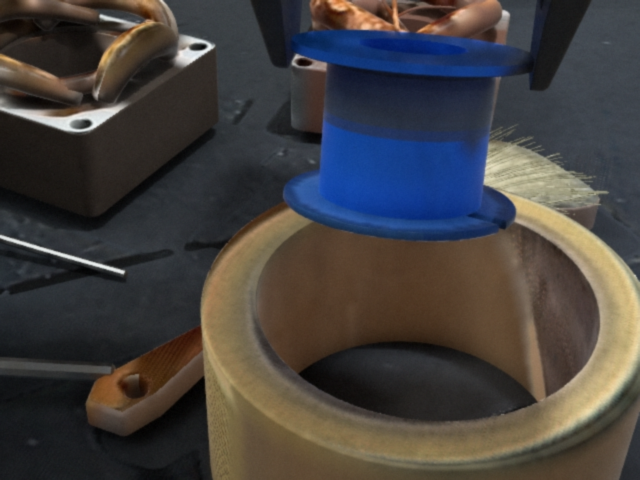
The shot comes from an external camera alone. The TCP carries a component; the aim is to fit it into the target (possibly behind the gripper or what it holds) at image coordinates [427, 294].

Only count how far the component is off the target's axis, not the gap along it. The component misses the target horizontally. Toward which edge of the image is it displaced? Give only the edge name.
left
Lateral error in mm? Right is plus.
-8.5 mm
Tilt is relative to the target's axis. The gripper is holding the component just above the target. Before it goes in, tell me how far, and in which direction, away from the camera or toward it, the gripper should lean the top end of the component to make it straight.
17.2 degrees, toward the camera
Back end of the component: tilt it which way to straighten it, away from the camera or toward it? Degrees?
Toward the camera, 17.2°
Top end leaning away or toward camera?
away
